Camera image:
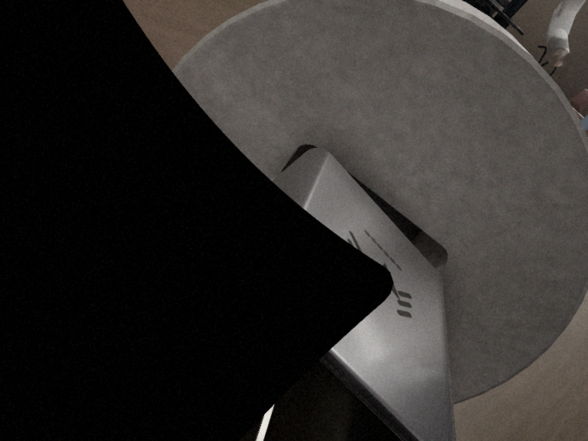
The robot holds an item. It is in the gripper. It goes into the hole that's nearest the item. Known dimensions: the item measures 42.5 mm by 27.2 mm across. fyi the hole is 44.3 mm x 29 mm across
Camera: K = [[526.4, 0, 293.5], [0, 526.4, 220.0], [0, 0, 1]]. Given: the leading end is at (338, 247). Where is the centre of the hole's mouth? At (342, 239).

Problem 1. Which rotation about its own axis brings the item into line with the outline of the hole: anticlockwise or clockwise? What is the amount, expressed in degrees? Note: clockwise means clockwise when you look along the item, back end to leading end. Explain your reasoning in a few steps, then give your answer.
Across its leading end, its midline runs from (273, 178) to (399, 311)
Matched to the hole, that would run from (261, 190) to (412, 301)
So it's rolled about 11° clockwise
=> Anticlockwise, 11°
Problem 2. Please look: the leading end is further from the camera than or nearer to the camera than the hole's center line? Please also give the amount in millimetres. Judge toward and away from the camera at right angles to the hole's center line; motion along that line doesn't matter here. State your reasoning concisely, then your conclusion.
Leading end at (338, 247), hole at (342, 239)
Gap along the axis ≈ 10.0 mm
Pushed straight in, it lands at (346, 227)
Its miss has a component of 11.8 px nearer to the camera
Scale that way ≈ 3.65 px/mm
Offset = 11.8 / 3.65 = 3.2 mm
=> Nearer, 3.2 mm
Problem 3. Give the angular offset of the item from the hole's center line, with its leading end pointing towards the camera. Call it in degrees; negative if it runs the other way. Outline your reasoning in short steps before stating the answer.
If it were straight, the item would be seen about 30° from end-on
It's seen about 30° from end-on
Its back end leans 30 - 30 = 0°
=> 0
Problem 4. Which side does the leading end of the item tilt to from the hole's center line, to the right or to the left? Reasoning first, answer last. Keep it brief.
Leading end at (338, 247)
50 mm back along its center line: (294, 420)
If it were straight, that would be at (275, 412)
The difference has a component of 20.3 px to the right
At about 7.19 px/mm, that's 20.3 / 7.19 = 2.8 mm
Its back end leans asin(2.8 / 50) = 3° that way, so its leading end points to the left
=> Left
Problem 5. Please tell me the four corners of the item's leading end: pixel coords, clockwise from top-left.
(232, 213), (319, 139), (448, 281), (355, 337)
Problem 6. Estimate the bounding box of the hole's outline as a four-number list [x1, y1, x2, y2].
[239, 137, 455, 327]
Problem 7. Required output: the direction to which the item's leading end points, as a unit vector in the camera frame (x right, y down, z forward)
[0.20, -0.44, 0.88]
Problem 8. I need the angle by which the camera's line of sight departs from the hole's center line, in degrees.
29°
